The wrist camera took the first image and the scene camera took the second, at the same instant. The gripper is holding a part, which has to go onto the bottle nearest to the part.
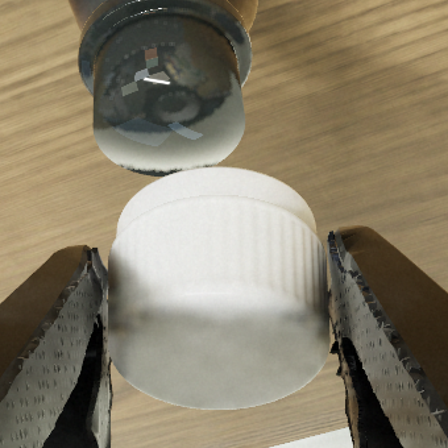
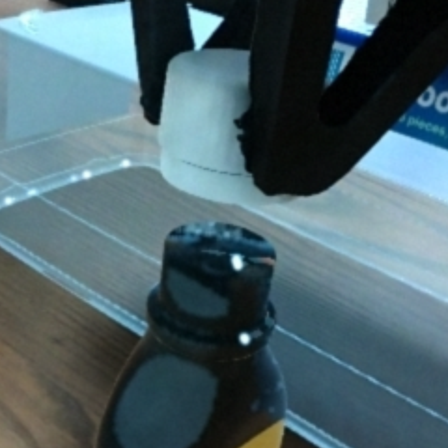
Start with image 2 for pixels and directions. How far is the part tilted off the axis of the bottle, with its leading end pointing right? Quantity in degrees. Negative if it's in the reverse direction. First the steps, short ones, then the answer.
Leading end at (235, 176)
10 mm back along its center line: (241, 126)
If it were straight, that would be at (242, 127)
The difference has a component of 0.6 px left
At about 5.39 px/mm, that's 0.6 / 5.39 = 0.1 mm
Its tail end leans asin(0.1 / 10) = 1° that way, so its leading end points right
Answer: 1
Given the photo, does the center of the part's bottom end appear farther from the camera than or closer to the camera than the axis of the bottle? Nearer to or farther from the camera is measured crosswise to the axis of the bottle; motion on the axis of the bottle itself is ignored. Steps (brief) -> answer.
Image 2: leading end at (235, 176), bottle at (220, 248)
Image 1: leading end at (216, 232), bottle at (169, 127)
Let g be the gap along the axis, d the offset away from image 2's camera, and s the offset to the right in image 2
s ≈ 0.9 mm
In image 2 it looks 14.0 mm out along the axis: 0.87 g + 0.49 d = 14.0
In image 1 it looks 5.9 mm across the axis (right is positive): -0.85 d + 0.52 s = 5.9
Solving: g = 19.7 mm, d = -6.4 mm
Answer: Closer
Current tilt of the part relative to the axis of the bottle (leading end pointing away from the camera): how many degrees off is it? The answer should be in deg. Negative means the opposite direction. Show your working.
Leading end at (235, 176)
10 mm back along its center line: (241, 126)
If it were straight, that would be at (242, 127)
The difference has a component of 1.2 px farther from the camera
At about 1.88 px/mm, that's 1.2 / 1.88 = 0.6 mm
Its tail end leans asin(0.6 / 10) = 3° that way, so its leading end points closer to the camera
Answer: -3
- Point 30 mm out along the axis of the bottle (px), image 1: (179, 283)
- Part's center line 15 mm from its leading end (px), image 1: (217, 318)
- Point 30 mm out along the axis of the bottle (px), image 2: (239, 113)
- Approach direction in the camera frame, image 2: [-0.11, 0.85, 0.51]
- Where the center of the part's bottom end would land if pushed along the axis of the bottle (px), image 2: (222, 264)
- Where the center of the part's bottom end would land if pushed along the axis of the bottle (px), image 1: (206, 135)
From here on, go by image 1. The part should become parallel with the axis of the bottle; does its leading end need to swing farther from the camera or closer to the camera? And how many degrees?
1 degree closer
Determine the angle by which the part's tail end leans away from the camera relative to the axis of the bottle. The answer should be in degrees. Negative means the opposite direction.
-1
